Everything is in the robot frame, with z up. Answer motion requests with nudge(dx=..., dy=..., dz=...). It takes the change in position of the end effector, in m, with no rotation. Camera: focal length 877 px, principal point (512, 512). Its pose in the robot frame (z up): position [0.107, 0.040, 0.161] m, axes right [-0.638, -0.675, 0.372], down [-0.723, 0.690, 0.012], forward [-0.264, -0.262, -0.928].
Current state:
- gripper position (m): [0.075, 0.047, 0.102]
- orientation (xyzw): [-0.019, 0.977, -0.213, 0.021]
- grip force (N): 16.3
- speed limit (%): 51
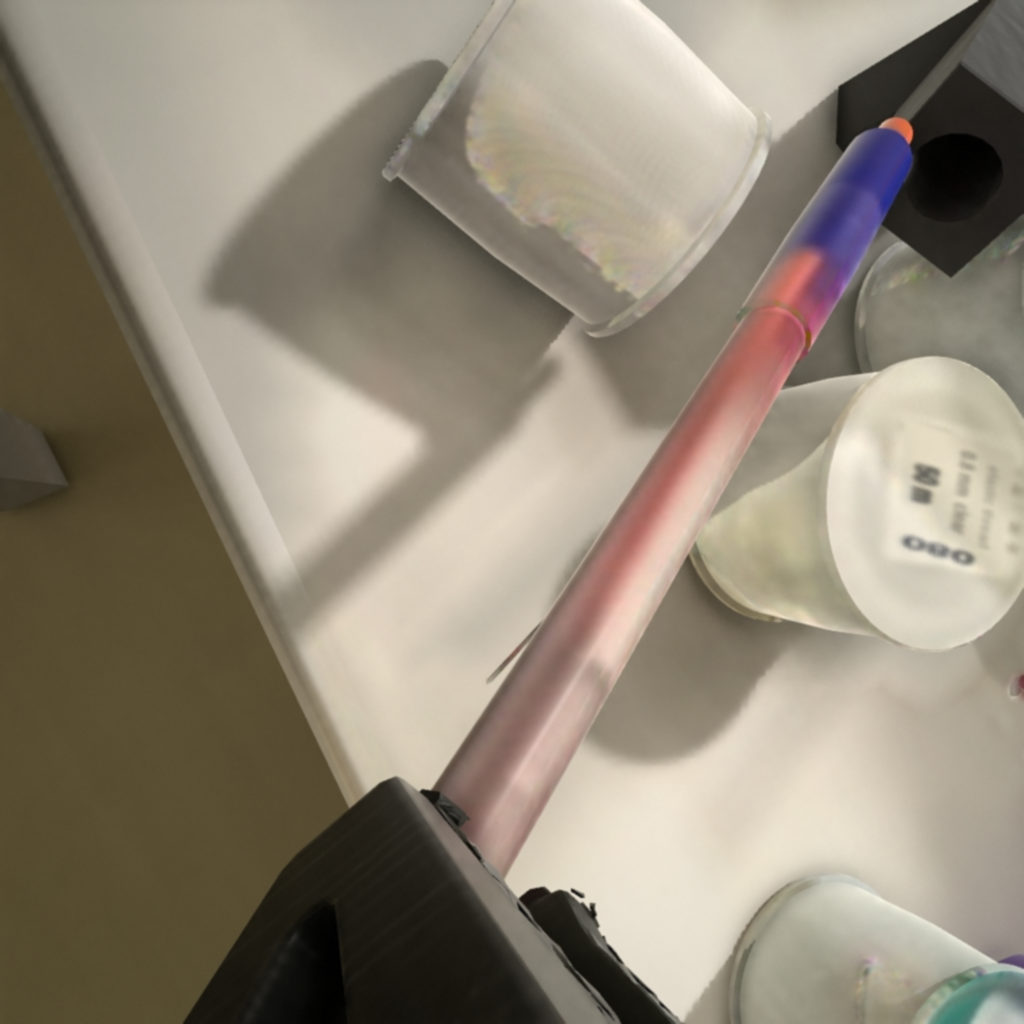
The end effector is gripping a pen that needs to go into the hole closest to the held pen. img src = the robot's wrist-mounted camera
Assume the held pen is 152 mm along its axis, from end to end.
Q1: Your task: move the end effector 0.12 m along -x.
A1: nudge(dx=-0.120, dy=0.000, dz=0.000)
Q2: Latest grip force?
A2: 16.3 N
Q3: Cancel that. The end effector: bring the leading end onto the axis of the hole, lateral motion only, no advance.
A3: nudge(dx=-0.014, dy=0.000, dz=0.000)
